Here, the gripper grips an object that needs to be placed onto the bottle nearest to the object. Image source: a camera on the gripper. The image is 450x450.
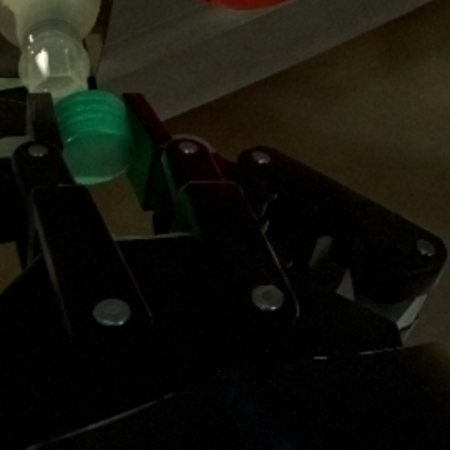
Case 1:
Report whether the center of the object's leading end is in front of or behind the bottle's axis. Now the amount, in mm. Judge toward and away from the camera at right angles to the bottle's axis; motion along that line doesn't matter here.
3.7 mm behind

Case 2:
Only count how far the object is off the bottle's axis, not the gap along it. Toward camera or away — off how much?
3.7 mm away from the camera.

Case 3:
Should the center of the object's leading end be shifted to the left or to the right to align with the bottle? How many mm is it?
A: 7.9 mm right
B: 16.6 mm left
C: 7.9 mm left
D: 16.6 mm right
C

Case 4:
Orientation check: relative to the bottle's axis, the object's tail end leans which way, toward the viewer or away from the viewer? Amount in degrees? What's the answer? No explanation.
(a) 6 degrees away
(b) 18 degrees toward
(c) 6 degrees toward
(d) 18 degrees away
a

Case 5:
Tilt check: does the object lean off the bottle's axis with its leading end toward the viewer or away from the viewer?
toward

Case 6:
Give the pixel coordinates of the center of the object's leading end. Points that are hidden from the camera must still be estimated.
(86, 117)

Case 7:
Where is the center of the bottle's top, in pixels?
(58, 96)

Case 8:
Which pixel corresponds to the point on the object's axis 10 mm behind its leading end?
(90, 141)

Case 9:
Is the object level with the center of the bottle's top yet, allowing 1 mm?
no

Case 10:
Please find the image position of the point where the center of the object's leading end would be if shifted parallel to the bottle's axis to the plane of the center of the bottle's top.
(83, 101)

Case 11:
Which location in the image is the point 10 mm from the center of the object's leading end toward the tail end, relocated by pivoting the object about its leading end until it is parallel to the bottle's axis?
(90, 138)
